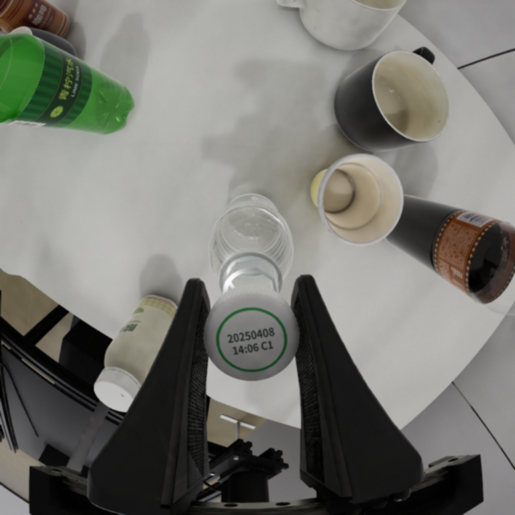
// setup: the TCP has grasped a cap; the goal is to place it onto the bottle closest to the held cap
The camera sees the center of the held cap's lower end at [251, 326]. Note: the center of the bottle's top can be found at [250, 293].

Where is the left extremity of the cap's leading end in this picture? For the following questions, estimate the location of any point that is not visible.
[208, 325]

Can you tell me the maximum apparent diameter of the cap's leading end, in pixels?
86 px

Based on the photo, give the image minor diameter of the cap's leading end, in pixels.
80 px

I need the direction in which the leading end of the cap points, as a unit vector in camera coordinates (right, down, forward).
[-0.03, -0.09, 1.00]

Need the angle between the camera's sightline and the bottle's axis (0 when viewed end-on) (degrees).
26.7°

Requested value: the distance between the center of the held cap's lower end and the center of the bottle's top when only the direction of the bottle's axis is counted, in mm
27.0 mm

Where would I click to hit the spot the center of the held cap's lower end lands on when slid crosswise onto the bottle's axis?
[250, 327]

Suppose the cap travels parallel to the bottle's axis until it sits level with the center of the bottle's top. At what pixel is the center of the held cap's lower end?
[251, 293]

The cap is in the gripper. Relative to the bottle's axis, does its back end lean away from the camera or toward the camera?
toward

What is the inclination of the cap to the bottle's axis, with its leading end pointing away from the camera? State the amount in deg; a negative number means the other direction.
+13.9

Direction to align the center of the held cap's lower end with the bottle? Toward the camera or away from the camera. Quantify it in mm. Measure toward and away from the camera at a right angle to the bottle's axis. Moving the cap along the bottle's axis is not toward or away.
away, 0.5 mm

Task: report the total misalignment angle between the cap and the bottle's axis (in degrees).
13.9°
